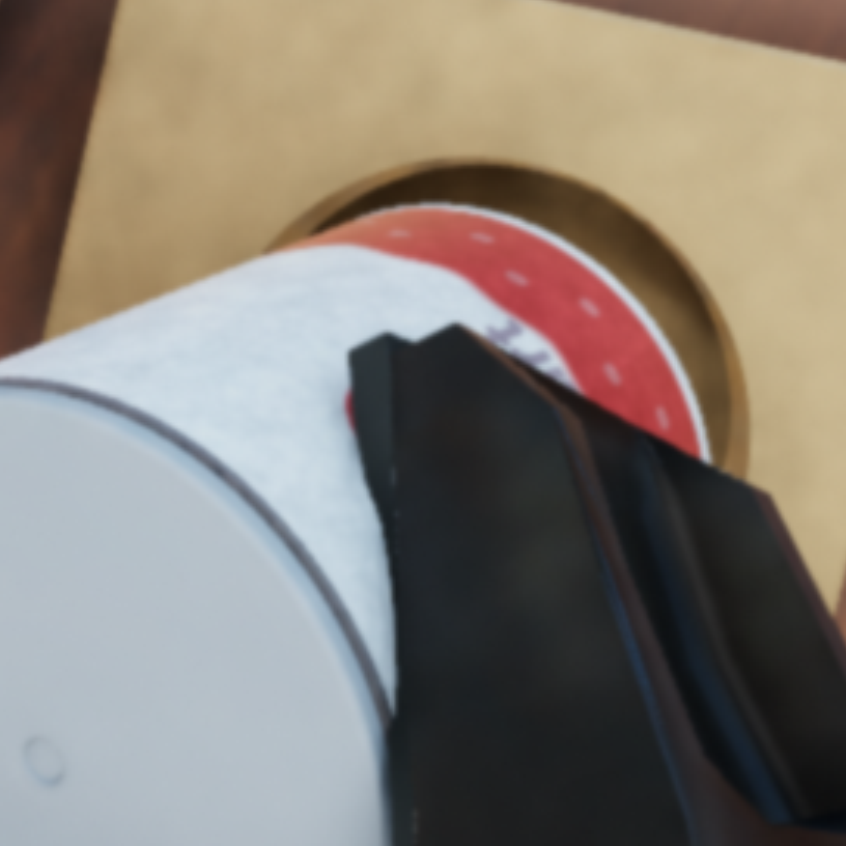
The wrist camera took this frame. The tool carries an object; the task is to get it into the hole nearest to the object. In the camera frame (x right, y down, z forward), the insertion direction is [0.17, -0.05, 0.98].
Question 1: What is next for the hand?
Swing the object's back end 20° right and 11° toward the top of the picture, pivoting on its leading end. Then push it straight in.
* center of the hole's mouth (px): [467, 431]
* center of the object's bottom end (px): [459, 457]
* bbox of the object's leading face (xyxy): [235, 202, 714, 701]
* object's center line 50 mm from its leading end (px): [135, 694]
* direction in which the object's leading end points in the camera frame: [0.50, -0.23, 0.83]
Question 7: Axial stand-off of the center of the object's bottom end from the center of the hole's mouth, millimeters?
Can't tell exactly when looking along the axis: about 6 to 24 mm. A look from the side would help.
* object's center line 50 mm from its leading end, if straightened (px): [408, 561]
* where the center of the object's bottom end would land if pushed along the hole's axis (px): [466, 442]
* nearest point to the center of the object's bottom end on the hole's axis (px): [459, 446]
